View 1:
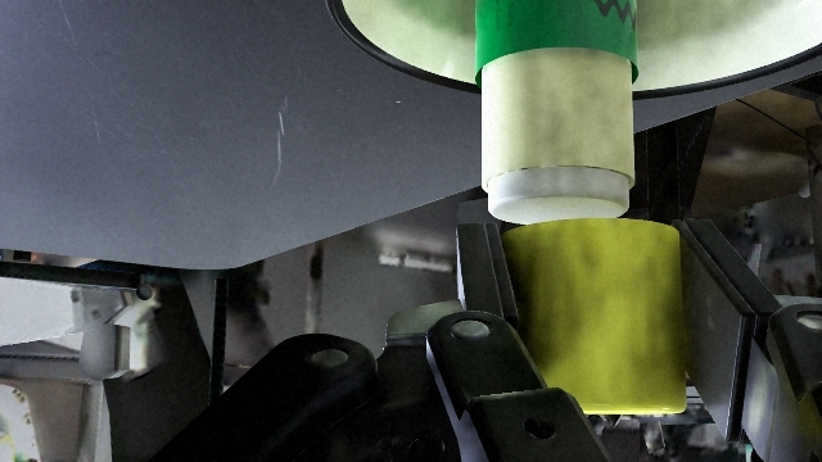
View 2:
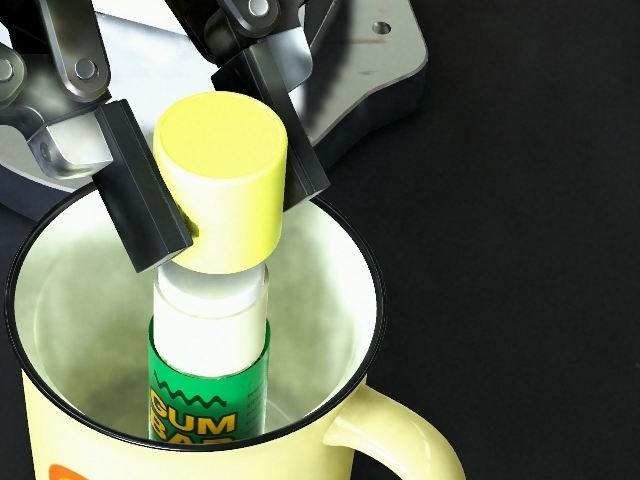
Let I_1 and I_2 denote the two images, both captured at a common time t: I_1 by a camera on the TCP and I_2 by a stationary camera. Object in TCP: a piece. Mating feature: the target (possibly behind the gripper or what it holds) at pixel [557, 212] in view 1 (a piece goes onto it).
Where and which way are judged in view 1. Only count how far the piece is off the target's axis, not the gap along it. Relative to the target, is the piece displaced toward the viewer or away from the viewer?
Toward the viewer

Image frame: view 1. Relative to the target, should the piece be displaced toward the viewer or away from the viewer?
Away from the viewer

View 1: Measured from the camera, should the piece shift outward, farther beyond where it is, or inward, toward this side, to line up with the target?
Outward

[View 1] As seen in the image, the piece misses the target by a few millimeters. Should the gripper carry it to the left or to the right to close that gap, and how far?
To the left, 5 mm

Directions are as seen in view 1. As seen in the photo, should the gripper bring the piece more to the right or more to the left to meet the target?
It should bring it more to the left.

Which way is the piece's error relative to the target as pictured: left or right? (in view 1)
Right
